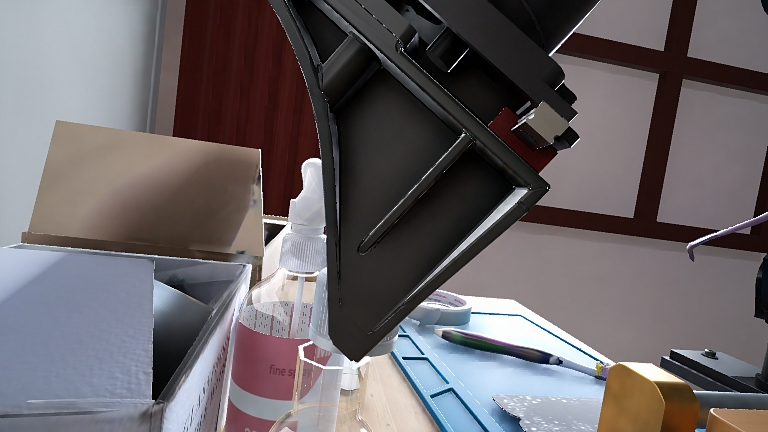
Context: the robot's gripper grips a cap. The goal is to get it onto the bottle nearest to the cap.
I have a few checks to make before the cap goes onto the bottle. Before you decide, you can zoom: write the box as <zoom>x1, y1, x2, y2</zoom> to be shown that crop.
<zoom>240, 242, 430, 432</zoom>
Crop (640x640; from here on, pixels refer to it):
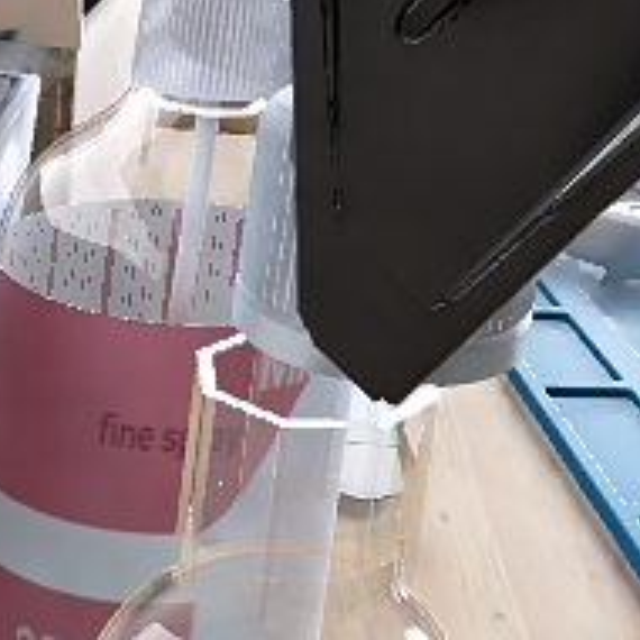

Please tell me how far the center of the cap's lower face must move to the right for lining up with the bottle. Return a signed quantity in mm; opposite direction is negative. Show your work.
Bottom at (380, 325), bottle at (316, 373)
Gap along the axis ≈ 6.0 mm
Pushed straight on, it lands at (373, 378)
Its miss has a component of 57.5 px to the right
Scale that way ≈ 9.3 px/mm
Offset = 57.5 / 9.3 = 6.2 mm
Final answer: -6.2

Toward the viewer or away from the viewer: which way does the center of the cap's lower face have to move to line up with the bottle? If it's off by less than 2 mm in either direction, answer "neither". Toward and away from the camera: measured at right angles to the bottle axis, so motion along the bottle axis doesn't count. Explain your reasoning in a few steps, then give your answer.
Bottom at (380, 325), bottle at (316, 373)
Gap along the axis ≈ 6.0 mm
Pushed straight on, it lands at (373, 378)
Its miss has a component of 1.7 px away from the viewer
Scale that way ≈ 3.78 px/mm
Offset = 1.7 / 3.78 = 0.4 mm
Final answer: neither

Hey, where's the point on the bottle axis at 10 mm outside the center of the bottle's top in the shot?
(328, 283)

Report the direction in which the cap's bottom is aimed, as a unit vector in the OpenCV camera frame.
[-0.14, 0.99, 0.07]

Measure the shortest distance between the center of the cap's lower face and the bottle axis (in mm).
6.2 mm
